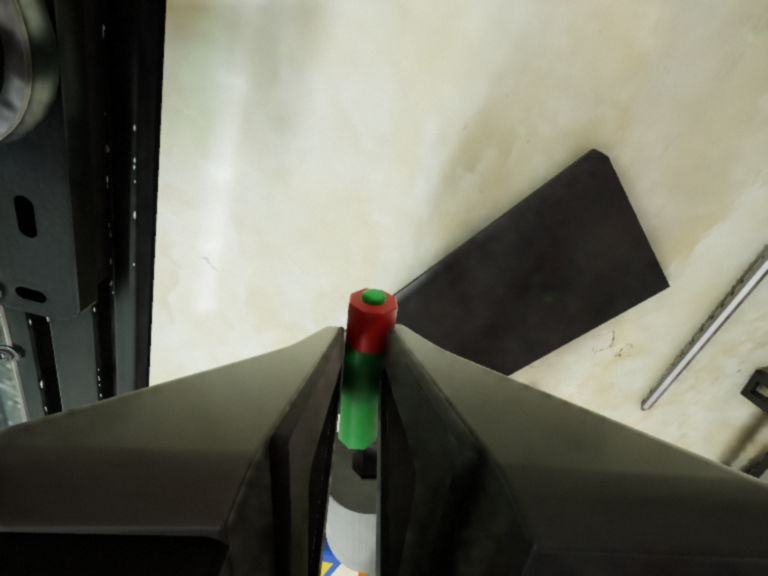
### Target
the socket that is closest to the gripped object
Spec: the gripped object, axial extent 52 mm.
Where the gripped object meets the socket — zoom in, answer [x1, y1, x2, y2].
[290, 330, 510, 550]
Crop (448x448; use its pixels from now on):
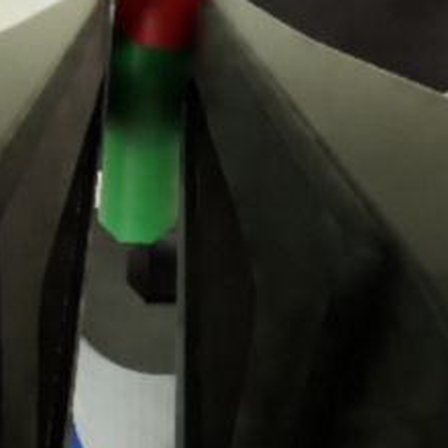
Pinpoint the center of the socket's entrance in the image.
[163, 266]
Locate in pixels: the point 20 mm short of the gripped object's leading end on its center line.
[148, 117]
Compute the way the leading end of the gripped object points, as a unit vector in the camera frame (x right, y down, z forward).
[-0.12, 0.87, 0.47]
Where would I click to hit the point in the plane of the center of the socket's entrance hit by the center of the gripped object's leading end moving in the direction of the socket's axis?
[137, 284]
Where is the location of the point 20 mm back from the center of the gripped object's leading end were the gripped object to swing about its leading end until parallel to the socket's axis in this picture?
[137, 120]
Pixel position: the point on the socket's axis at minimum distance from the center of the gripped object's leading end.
[165, 193]
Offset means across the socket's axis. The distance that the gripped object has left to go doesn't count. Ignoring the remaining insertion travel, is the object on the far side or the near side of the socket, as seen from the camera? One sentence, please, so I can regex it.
It is on the near side.
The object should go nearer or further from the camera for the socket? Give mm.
Further, 3 mm.
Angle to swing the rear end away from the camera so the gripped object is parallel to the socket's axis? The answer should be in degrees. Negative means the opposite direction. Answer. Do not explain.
-1
